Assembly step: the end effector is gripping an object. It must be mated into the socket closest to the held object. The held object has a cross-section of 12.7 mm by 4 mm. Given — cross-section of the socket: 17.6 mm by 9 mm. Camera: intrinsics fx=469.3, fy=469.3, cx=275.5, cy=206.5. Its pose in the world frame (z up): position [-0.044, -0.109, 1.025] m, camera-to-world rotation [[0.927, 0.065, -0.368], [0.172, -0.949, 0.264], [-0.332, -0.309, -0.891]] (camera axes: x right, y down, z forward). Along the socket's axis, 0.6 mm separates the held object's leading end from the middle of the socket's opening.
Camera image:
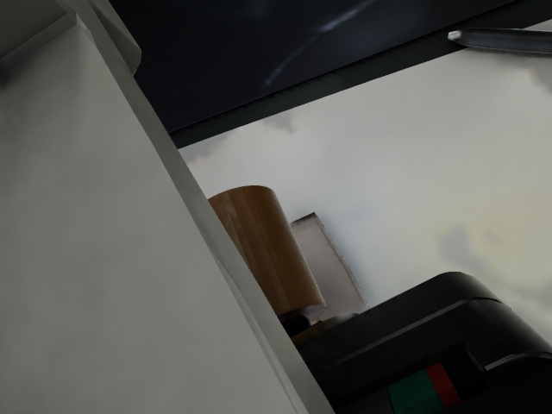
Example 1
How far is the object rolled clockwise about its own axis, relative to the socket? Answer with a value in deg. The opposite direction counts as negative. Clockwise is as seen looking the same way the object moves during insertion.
-11
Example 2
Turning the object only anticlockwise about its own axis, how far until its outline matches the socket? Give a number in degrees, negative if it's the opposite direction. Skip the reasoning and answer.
-11
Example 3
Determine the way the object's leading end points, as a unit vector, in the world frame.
[-0.56, 0.83, 0.06]
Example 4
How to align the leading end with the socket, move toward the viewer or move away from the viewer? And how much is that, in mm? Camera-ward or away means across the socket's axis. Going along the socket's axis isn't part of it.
Away, 1.9 mm
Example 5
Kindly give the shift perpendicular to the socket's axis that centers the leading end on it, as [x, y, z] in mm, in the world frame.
[-3.3, -2.2, -0.9]
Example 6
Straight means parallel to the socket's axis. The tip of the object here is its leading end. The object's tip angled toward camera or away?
toward
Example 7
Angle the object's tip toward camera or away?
away
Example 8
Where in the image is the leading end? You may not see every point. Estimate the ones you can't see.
(288, 324)
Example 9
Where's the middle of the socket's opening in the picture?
(277, 329)
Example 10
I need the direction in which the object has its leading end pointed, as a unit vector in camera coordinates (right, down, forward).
[-0.40, -0.84, 0.38]
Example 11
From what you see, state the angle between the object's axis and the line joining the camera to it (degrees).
81°
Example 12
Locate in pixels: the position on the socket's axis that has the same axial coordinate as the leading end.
(277, 330)
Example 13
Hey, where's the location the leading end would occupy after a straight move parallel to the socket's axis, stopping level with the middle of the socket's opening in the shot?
(288, 323)
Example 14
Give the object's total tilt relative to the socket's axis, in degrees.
3°
